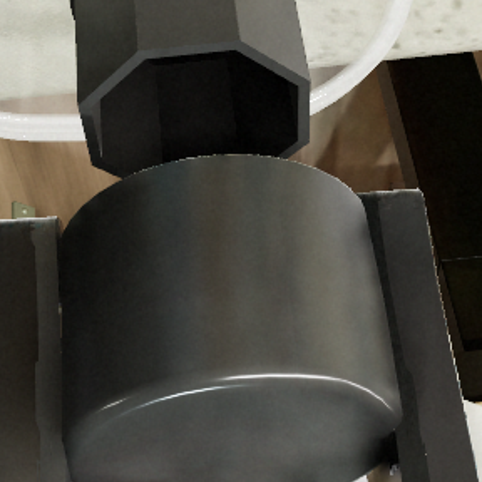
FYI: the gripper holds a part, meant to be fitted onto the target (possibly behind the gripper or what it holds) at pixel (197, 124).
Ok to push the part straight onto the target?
Yes. It's lined up and straight, so slide it straight on.
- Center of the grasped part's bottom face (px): (214, 247)
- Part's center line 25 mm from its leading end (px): (234, 459)
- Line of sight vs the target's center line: 50°
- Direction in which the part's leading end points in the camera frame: [-0.09, -0.82, 0.56]
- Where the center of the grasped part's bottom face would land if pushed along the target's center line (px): (200, 124)
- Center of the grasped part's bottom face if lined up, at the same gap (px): (210, 248)
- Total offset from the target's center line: 0 mm
